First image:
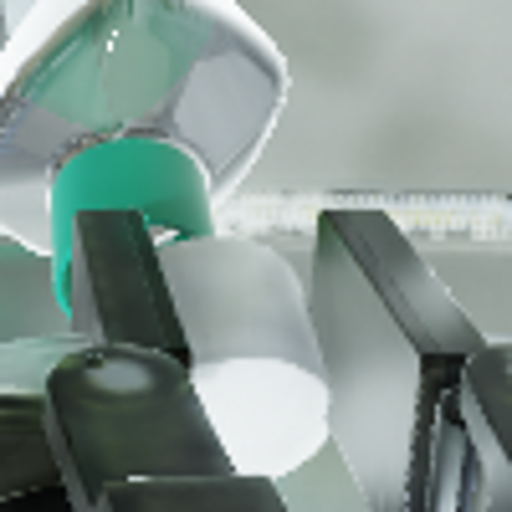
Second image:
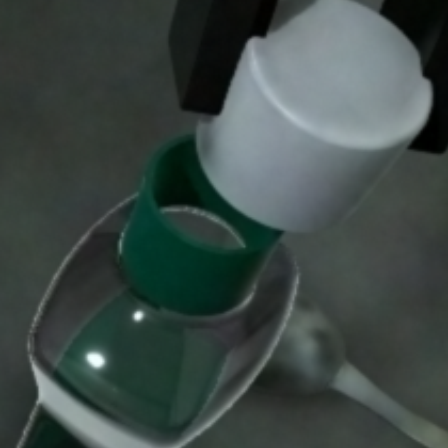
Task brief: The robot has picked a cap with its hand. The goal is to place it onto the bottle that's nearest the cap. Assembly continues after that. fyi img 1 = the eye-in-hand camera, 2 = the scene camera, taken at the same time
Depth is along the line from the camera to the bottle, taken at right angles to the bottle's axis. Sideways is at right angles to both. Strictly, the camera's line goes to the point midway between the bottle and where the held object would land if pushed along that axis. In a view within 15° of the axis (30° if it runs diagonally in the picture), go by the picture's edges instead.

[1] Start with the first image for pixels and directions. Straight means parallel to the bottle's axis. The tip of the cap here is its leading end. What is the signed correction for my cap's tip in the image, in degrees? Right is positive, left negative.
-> 4°
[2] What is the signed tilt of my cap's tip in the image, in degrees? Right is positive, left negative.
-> -4°
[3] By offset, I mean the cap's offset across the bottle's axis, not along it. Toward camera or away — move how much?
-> 1 mm away from the camera.
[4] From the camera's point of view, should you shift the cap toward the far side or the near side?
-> The far side
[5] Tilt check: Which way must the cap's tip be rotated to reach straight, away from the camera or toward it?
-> The tip must be rotated 3° away from the camera.
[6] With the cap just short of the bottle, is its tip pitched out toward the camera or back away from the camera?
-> Out toward the camera
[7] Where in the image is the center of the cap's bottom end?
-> (199, 307)
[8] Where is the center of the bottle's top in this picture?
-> (137, 282)
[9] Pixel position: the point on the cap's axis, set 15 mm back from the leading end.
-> (225, 407)
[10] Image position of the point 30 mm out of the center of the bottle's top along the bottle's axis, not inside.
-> (159, 478)
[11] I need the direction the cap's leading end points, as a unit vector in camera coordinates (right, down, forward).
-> [-0.06, -0.68, 0.73]
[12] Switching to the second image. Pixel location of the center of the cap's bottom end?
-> (281, 156)
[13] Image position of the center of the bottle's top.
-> (219, 191)
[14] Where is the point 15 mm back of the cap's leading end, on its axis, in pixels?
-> (331, 82)
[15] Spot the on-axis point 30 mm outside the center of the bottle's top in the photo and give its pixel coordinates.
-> (292, 26)
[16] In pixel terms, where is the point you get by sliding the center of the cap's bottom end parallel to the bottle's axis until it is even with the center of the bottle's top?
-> (266, 186)
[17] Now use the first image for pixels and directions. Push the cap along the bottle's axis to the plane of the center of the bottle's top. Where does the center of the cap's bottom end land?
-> (193, 270)
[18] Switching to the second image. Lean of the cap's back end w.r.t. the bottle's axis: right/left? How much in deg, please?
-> right, 5 degrees
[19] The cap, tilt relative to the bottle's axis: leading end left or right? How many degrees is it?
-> left, 5 degrees
